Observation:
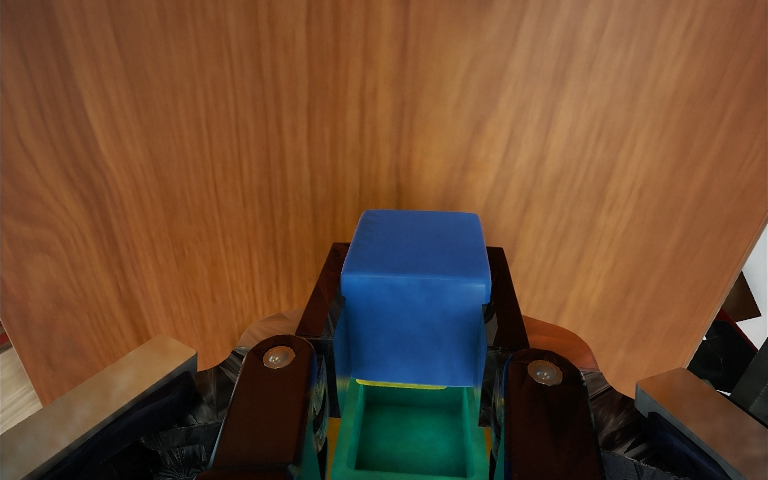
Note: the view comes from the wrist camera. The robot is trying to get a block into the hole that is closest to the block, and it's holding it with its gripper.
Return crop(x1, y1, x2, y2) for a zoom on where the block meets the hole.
crop(240, 130, 590, 480)
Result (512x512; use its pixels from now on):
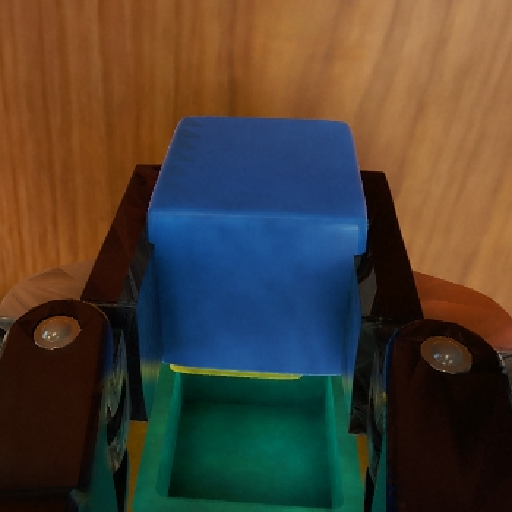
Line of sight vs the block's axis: 46.9 degrees
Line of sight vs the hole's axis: 38.6 degrees
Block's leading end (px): (255, 307)
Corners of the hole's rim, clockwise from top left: (179, 351), (329, 359), (344, 510), (154, 495)
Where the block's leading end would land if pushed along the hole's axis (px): (252, 433)
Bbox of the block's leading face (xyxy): [156, 248, 347, 383]
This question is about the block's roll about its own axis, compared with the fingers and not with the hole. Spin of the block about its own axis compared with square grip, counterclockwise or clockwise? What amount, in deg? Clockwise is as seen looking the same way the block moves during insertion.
Clockwise, 0.7 degrees
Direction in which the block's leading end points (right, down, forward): [0.02, 0.87, 0.50]
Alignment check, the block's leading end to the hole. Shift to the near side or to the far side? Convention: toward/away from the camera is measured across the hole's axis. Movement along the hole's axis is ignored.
Far side
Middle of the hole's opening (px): (251, 420)
